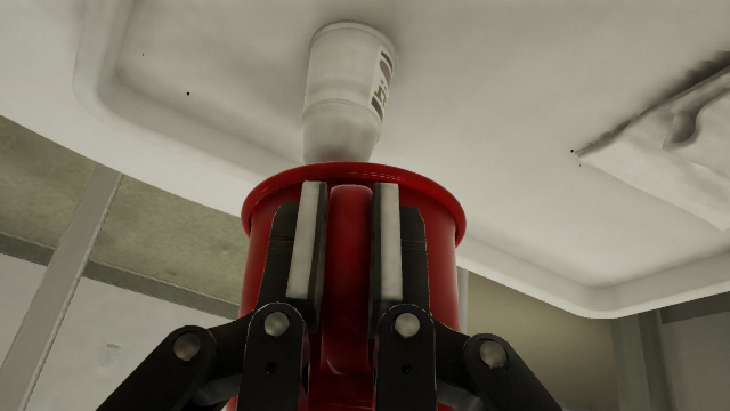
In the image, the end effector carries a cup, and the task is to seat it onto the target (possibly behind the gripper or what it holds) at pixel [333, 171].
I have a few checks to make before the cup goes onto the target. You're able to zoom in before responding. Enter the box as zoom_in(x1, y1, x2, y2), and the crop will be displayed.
zoom_in(220, 70, 550, 400)
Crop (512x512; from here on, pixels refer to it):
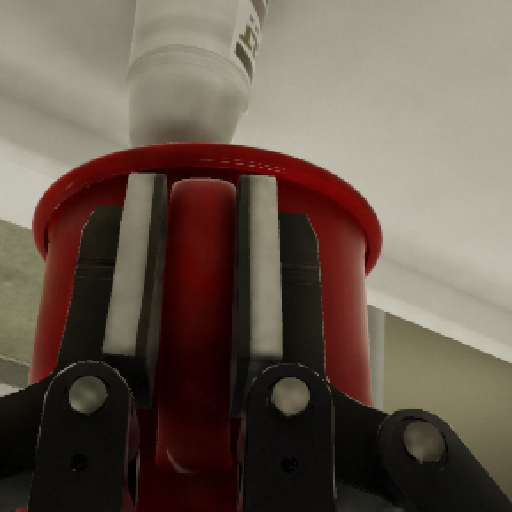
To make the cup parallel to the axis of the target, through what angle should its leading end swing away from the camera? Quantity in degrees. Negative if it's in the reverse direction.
-2
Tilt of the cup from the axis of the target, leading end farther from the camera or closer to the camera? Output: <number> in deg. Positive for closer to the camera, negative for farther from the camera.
-2
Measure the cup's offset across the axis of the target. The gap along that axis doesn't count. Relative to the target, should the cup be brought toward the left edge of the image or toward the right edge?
It should be brought toward the left edge.
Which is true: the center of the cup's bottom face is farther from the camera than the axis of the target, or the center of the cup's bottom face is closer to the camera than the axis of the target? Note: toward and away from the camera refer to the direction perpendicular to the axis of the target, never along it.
Closer
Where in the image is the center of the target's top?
(175, 158)
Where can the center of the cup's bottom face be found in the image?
(207, 236)
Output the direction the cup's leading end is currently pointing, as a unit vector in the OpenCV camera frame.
[0.03, -0.86, 0.52]
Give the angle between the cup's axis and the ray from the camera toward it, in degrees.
61
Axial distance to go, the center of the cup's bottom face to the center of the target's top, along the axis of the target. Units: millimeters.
24.1 mm
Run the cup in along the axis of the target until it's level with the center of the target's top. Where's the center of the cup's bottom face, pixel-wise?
(218, 162)
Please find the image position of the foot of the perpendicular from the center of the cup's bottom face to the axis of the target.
(162, 232)
